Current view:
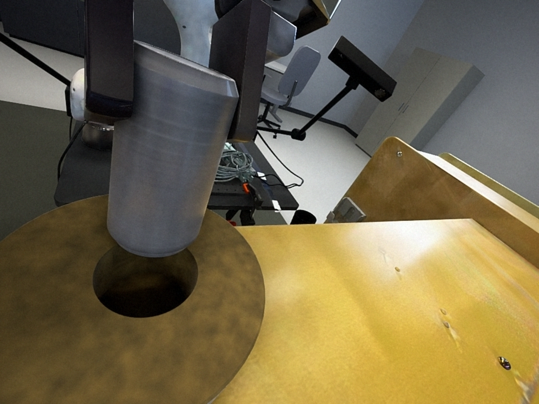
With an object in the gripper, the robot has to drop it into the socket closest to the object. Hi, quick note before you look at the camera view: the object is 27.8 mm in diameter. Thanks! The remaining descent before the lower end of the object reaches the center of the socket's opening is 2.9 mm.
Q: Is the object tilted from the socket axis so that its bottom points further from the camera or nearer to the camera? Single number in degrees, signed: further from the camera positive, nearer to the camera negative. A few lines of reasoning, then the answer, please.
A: If it were straight, the object would be seen about 42° from end-on
It's seen about 50° from end-on
Its tail end leans 50 - 42 = 8° further from the camera, so its bottom points nearer to the camera
=> -8
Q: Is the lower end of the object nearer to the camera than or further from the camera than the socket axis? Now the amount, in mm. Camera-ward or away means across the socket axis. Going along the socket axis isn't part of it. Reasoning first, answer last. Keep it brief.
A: Bottom at x=155, y=232, socket at x=150, y=270
Gap along the axis ≈ 2.9 mm
Pushed straight in, it lands at x=154, y=237
Its miss has a component of 33.2 px further from the camera
Scale that way ≈ 2.49 px/mm
Offset = 33.2 / 2.49 = 13.3 mm
=> 13.3 mm further
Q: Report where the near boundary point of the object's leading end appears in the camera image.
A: x=150, y=258
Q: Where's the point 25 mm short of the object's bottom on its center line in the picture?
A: x=167, y=167
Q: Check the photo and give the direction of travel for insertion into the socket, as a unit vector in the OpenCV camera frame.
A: [-0.38, 0.75, 0.55]
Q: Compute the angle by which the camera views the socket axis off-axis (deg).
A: 34
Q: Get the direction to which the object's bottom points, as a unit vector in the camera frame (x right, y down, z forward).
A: [-0.36, 0.83, 0.43]
